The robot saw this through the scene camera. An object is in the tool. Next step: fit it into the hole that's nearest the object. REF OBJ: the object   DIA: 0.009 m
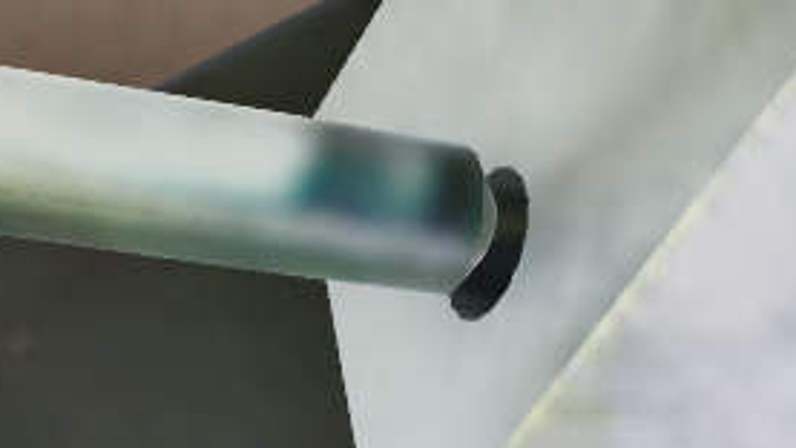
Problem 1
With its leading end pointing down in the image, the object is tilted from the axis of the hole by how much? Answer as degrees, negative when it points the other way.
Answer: -6.8

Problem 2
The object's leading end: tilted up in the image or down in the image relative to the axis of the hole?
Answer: up

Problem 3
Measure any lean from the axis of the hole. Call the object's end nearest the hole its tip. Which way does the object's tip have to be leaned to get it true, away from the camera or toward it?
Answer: Away

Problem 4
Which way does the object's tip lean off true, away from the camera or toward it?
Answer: Toward

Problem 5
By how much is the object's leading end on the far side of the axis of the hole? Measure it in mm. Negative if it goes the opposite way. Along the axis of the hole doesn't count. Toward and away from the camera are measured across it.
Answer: -2.5

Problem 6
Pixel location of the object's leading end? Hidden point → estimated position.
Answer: (482, 224)

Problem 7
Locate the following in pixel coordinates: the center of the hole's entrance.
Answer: (486, 243)

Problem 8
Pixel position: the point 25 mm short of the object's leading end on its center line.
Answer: (77, 163)

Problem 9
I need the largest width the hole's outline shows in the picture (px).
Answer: 159 px

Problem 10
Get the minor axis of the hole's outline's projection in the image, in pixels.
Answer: 70 px

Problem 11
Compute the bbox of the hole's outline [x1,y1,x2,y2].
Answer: [447, 166, 528, 321]

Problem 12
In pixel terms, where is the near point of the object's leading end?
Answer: (507, 232)

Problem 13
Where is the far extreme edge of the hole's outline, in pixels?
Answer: (453, 233)

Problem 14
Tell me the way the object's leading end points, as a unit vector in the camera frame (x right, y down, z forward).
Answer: [0.93, 0.09, 0.36]

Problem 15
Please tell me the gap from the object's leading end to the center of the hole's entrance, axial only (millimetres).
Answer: 1.9 mm

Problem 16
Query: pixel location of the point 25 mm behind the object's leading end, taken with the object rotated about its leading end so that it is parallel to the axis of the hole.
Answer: (94, 112)

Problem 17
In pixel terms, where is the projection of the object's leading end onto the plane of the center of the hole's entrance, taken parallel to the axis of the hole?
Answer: (509, 232)
